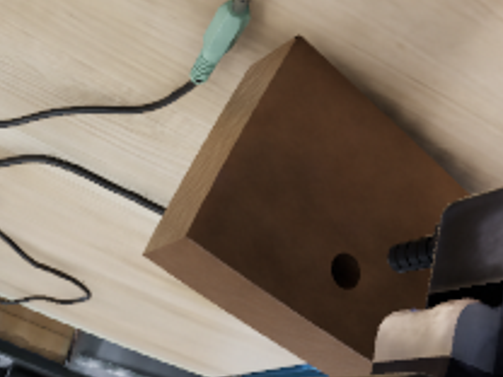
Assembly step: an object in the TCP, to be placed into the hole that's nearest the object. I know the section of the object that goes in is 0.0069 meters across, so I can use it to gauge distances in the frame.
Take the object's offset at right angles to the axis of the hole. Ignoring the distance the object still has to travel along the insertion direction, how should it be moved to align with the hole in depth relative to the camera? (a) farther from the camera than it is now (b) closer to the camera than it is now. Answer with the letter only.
a
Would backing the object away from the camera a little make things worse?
No
